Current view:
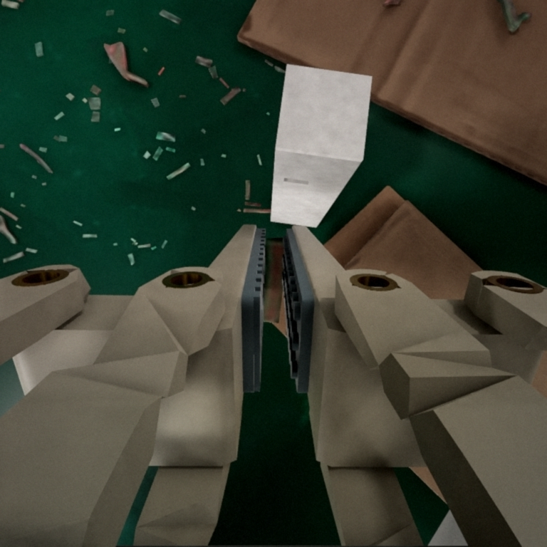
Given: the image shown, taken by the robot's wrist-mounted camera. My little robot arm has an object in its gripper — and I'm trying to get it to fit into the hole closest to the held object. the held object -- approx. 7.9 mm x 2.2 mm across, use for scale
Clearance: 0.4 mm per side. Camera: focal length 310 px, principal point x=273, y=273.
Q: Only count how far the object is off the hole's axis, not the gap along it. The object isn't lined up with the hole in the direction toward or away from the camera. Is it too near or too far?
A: Too far
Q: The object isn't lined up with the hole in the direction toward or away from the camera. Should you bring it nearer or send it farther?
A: Nearer
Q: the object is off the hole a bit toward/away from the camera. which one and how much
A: away, 3.1 mm
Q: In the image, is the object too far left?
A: Yes
